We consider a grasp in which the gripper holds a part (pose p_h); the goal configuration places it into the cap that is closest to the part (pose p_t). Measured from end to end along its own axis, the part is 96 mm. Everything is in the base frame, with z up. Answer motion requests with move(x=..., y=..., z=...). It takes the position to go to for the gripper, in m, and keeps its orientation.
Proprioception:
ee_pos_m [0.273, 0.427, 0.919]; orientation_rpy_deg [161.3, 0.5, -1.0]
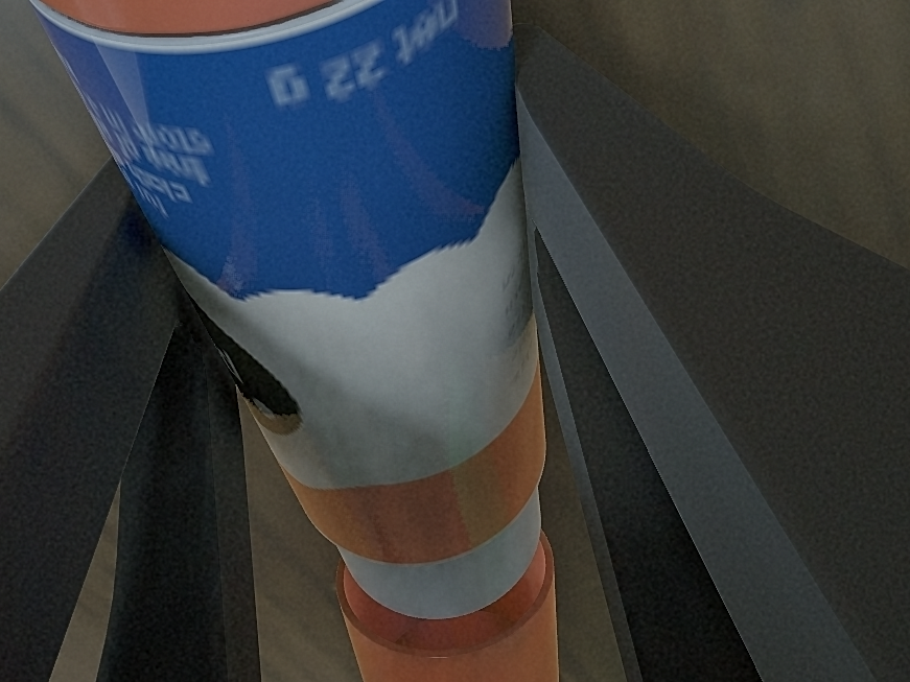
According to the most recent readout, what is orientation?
[161.3, 0.5, -1.0]

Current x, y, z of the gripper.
[0.273, 0.427, 0.919]

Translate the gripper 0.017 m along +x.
move(x=0.290, y=0.427, z=0.919)
